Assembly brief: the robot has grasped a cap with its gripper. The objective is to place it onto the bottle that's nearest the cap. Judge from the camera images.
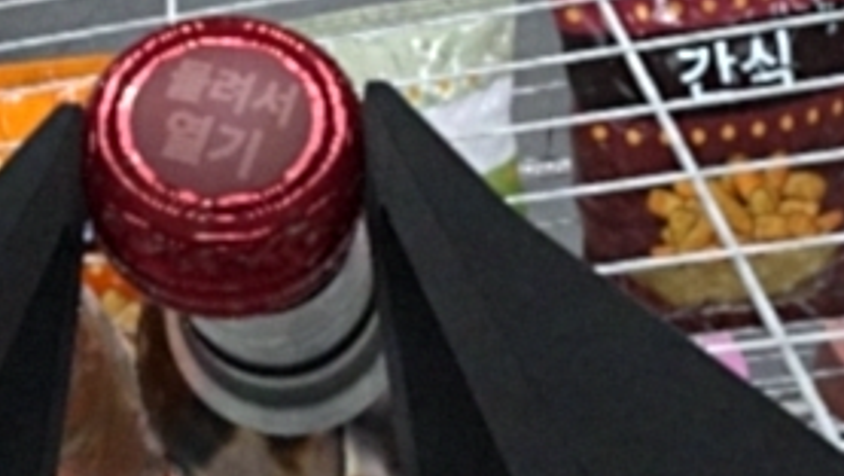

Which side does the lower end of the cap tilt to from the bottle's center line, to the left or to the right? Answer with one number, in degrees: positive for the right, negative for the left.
-9
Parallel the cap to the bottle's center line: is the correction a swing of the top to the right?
no
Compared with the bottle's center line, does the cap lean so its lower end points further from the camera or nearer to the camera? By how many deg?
nearer, 2°
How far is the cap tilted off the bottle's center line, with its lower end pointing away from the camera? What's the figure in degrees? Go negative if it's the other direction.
-2
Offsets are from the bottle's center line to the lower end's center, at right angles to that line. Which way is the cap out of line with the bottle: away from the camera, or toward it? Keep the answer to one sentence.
It is out of line toward the camera.
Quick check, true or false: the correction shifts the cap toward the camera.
False
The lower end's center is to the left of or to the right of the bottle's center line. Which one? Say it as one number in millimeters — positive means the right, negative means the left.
-3.5
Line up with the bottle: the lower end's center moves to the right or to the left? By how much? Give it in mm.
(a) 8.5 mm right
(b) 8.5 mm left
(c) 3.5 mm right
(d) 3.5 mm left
c
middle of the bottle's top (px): [262, 221]
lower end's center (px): [225, 186]
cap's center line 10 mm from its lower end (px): [222, 142]
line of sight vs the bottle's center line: 28°
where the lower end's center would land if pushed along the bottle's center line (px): [250, 255]
